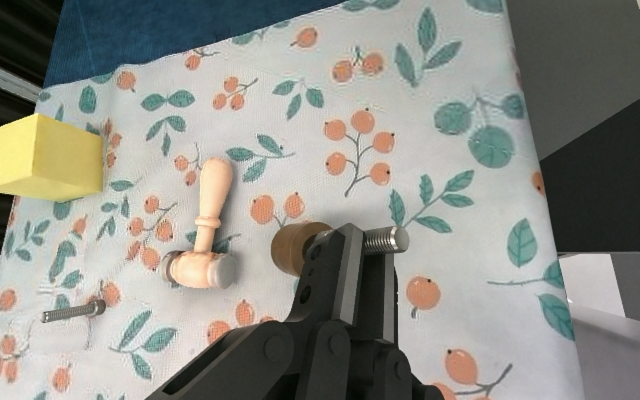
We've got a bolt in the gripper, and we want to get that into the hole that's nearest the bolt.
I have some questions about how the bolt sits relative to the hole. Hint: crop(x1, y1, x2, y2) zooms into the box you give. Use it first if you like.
crop(260, 150, 430, 320)
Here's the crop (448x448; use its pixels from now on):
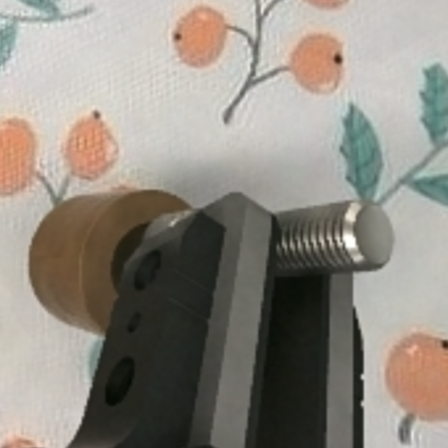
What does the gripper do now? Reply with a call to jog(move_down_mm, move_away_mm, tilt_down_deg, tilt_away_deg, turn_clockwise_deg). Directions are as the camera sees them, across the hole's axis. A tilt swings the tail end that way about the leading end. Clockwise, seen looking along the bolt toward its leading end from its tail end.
jog(3.1, 9.0, 6, -2, 0)
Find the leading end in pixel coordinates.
(172, 255)
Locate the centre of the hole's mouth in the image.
(152, 268)
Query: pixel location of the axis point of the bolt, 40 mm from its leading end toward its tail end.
(322, 239)
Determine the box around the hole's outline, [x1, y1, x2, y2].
[110, 222, 191, 314]
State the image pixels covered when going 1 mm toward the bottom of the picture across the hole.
4.5
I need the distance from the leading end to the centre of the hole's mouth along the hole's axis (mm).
24 mm
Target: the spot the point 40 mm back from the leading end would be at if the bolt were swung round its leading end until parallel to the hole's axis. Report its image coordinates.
(315, 269)
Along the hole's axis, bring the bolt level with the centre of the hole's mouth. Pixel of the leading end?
(118, 250)
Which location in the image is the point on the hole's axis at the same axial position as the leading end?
(210, 276)
